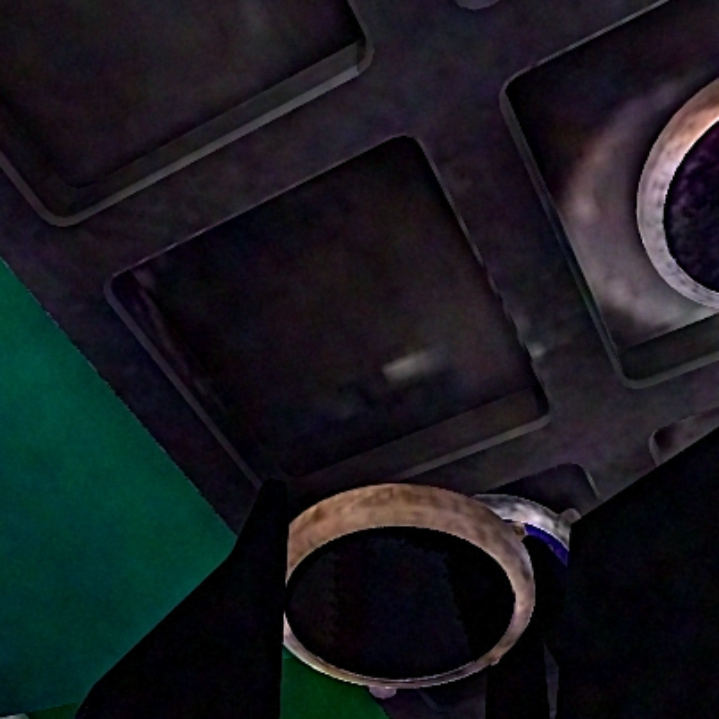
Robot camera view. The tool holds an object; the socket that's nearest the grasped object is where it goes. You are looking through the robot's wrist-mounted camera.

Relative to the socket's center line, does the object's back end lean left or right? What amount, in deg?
1° left
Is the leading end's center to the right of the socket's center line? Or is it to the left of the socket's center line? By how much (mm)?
11 mm right
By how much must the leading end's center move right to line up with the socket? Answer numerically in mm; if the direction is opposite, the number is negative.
-11
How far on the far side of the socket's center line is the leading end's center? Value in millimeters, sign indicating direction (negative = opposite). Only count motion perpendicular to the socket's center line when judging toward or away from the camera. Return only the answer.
21
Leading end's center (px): (398, 574)
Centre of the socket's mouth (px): (340, 354)
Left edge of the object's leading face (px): (268, 572)
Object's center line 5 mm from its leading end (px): (398, 596)
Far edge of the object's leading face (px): (395, 656)
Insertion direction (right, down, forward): [0.01, -0.65, 0.76]
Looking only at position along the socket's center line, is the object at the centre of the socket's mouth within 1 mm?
No
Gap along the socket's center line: 35 mm
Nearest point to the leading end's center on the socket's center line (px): (334, 481)
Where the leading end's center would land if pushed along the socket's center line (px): (394, 444)
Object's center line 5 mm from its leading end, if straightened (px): (398, 596)
